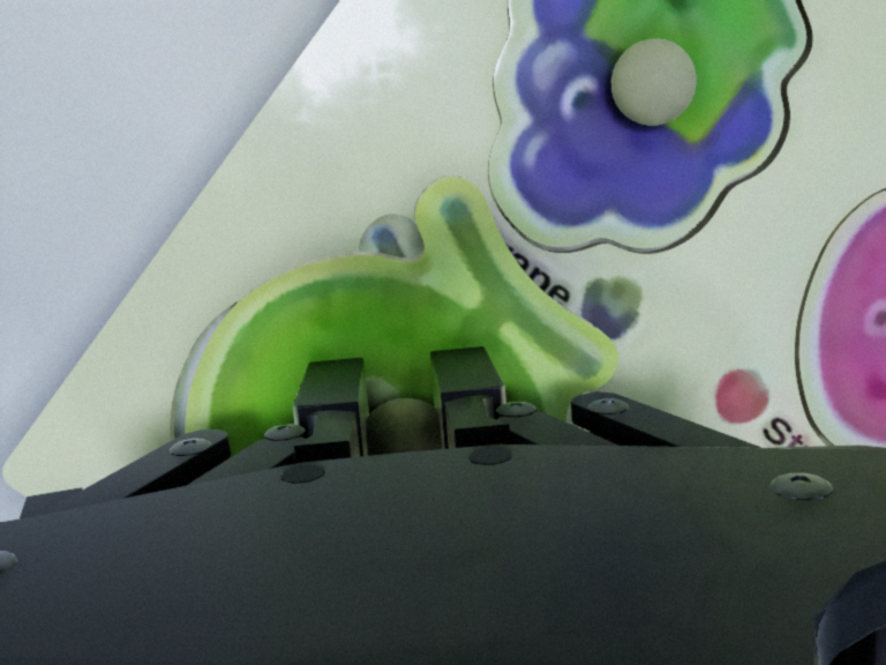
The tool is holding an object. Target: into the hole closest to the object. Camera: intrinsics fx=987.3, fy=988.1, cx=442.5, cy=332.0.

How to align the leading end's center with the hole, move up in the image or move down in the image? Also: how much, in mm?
8 mm down

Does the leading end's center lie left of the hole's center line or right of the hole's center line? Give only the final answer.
Right

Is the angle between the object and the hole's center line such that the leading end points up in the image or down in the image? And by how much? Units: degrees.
2° up

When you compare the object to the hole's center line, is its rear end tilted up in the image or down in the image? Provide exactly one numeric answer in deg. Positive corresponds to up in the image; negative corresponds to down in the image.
-2
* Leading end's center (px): [403, 398]
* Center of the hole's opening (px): [355, 407]
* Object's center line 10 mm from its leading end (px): [404, 419]
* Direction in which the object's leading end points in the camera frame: [-0.06, -0.20, 0.98]
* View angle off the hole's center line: 15°
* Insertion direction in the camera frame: [-0.07, -0.18, 0.98]
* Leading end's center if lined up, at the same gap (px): [352, 451]
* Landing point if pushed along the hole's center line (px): [398, 362]
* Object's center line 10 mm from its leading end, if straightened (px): [405, 417]
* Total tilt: 2°
